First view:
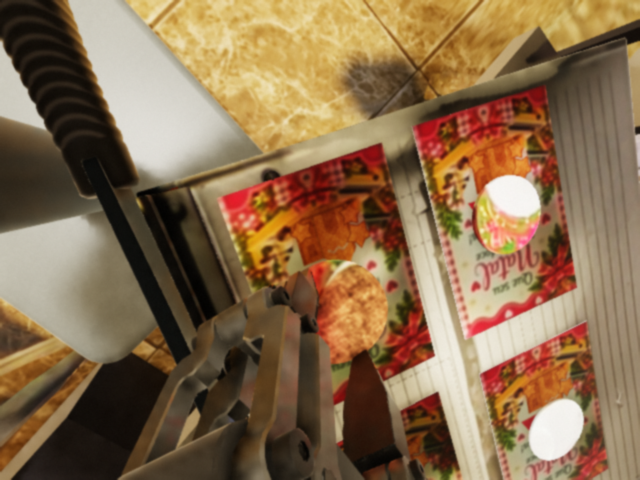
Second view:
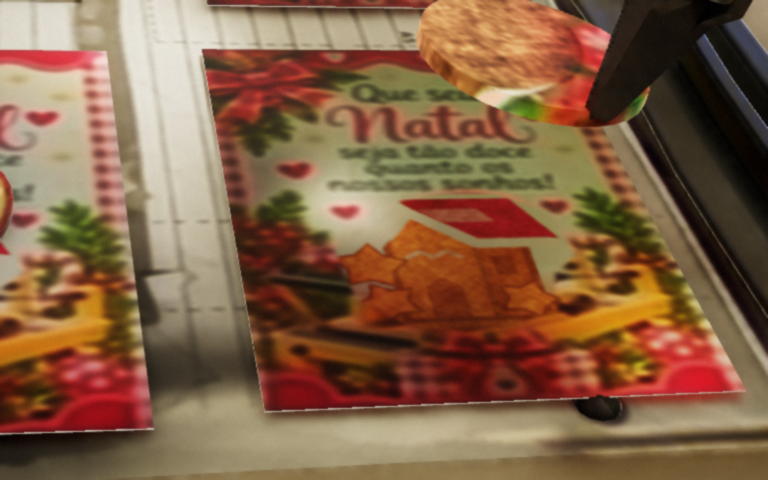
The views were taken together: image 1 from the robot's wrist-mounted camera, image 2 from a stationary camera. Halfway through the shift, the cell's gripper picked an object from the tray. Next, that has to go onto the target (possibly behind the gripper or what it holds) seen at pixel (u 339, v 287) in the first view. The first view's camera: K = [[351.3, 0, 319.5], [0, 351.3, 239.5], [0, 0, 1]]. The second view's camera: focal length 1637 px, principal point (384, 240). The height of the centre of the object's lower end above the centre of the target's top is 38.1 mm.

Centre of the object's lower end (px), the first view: (333, 311)
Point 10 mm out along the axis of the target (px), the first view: (344, 291)
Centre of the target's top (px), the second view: (439, 198)
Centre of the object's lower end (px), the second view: (530, 65)
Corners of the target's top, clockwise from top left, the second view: (199, 44), (561, 50), (750, 396), (263, 410)
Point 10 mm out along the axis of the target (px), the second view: (445, 162)
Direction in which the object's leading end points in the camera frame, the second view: [-0.24, 0.82, 0.52]
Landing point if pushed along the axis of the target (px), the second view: (504, 208)
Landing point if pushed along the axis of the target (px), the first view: (314, 289)
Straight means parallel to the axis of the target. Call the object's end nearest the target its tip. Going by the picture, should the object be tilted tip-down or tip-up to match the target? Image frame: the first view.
tip-down
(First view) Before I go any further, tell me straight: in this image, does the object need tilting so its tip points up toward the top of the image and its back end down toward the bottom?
No
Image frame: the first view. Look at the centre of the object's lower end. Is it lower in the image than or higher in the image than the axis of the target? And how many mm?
Lower, 0.1 mm
